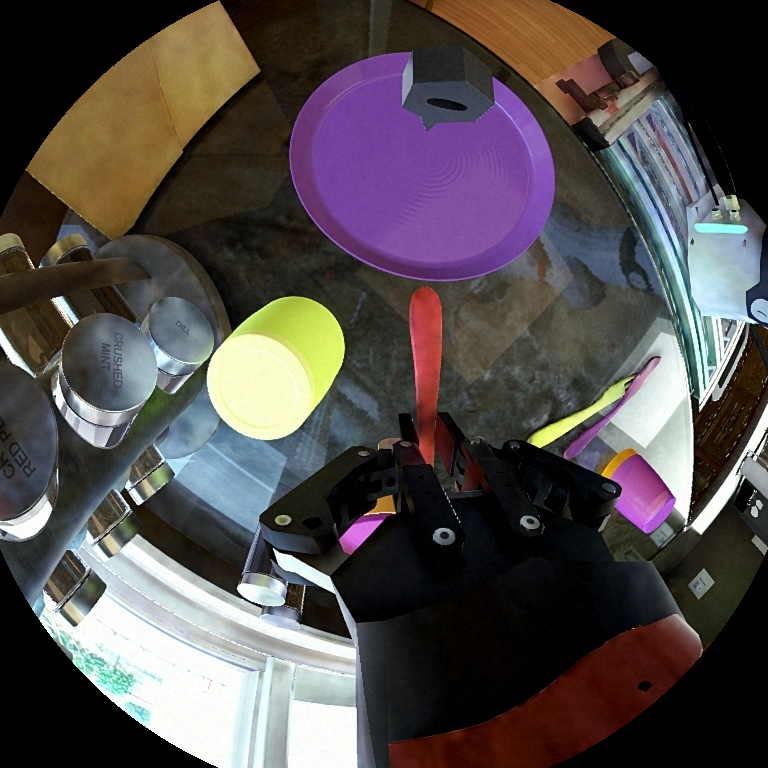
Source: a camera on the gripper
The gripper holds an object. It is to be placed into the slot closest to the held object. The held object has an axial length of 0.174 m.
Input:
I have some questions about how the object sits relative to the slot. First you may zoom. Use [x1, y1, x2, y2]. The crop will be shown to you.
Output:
[250, 10, 660, 420]
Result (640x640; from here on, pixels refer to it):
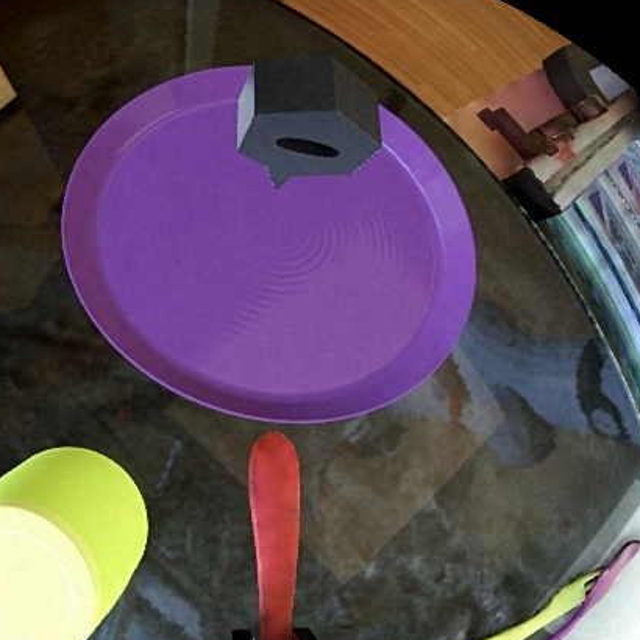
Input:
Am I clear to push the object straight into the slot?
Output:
No. Tilt the object's back end 4° to the left and 10° away from the viewer, pivoting on its leading end. Shift the object 10.0 mm to the right. Then guide it straight in.
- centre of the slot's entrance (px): (308, 147)
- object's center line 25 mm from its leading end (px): (273, 500)
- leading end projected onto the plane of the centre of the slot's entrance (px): (281, 146)
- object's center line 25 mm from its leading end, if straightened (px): (269, 499)
